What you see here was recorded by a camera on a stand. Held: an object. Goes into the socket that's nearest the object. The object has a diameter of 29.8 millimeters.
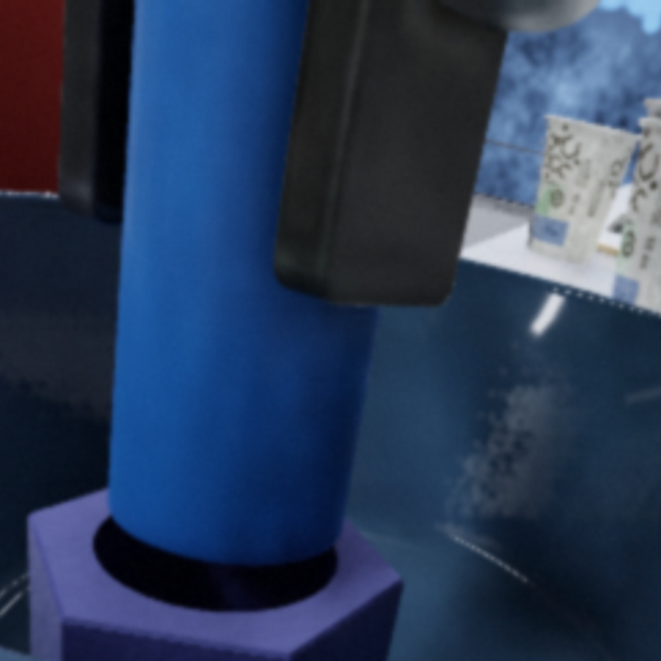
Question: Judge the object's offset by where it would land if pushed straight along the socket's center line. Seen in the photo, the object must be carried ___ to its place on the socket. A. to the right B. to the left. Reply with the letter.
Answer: B
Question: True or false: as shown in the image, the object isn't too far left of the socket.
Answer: True
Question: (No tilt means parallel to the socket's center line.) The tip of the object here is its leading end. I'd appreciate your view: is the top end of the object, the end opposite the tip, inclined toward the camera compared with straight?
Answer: No
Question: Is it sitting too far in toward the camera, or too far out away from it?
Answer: Too far out away from it
